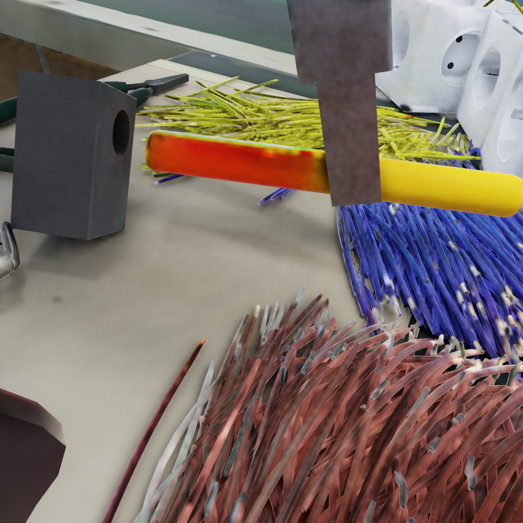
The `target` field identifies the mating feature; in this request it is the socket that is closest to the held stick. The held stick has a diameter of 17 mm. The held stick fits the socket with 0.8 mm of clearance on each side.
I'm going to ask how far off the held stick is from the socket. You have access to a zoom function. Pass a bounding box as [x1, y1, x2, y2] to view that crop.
[90, 40, 360, 310]
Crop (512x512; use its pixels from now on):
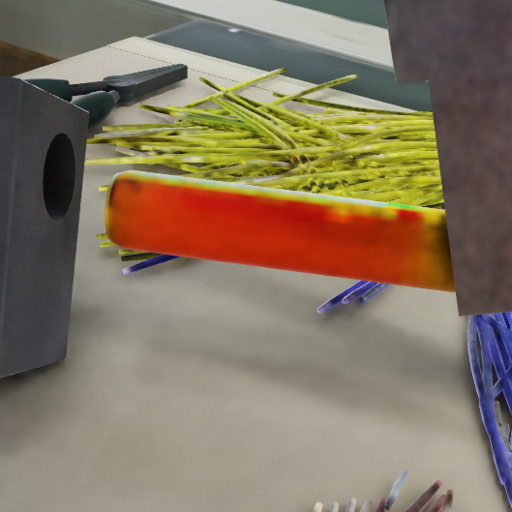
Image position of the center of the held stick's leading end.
(116, 208)
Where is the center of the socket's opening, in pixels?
(59, 177)
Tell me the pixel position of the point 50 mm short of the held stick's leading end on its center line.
(340, 237)
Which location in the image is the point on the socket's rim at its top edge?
(63, 132)
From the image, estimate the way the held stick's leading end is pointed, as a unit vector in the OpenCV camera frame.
[-0.99, -0.14, 0.07]
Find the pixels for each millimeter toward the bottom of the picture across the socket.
4.7
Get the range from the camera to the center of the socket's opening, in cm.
21.4 cm
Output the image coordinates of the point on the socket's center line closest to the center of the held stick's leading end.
(113, 185)
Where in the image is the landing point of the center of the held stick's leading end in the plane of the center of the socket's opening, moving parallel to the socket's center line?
(63, 200)
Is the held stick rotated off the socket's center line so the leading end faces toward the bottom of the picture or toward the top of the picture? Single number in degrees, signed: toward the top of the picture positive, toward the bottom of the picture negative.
-1
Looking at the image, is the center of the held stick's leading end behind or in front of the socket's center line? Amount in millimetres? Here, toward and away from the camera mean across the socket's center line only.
behind, 3.5 mm
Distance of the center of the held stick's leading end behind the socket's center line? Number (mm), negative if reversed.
3.5
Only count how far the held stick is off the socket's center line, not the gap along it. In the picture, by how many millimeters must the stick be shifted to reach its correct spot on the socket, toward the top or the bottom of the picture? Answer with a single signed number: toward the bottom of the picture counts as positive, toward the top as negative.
-4.8 mm
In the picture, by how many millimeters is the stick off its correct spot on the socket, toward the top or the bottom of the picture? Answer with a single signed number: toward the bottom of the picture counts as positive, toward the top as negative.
+4.8 mm
